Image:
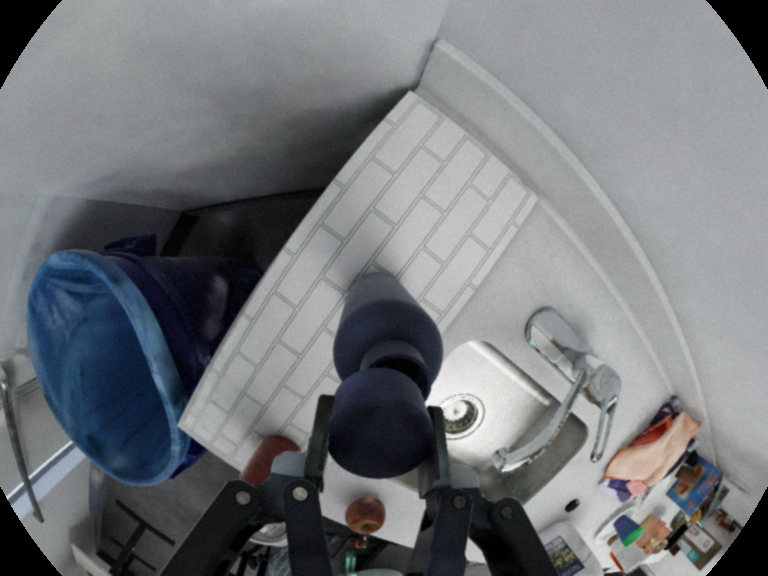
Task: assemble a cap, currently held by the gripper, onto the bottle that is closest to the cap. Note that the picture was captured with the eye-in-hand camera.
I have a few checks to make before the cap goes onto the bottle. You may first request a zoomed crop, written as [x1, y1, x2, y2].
[290, 280, 470, 460]
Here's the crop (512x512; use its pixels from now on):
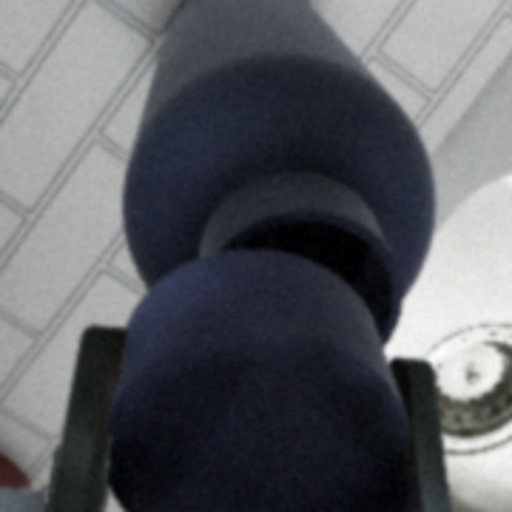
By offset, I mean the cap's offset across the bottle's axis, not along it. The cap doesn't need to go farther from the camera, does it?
No, it doesn't.
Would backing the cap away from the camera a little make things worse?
Yes
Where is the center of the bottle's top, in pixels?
(302, 305)
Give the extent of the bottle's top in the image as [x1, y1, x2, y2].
[199, 211, 403, 390]
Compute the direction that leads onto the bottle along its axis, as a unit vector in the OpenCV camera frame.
[-0.07, -0.15, 0.99]
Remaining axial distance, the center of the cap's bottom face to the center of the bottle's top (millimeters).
13.3 mm
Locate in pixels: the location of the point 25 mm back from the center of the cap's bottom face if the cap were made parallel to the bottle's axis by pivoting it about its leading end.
(259, 453)
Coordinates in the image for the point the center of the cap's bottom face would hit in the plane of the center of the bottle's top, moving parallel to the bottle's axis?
(246, 323)
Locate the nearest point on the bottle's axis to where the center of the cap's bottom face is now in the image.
(311, 343)
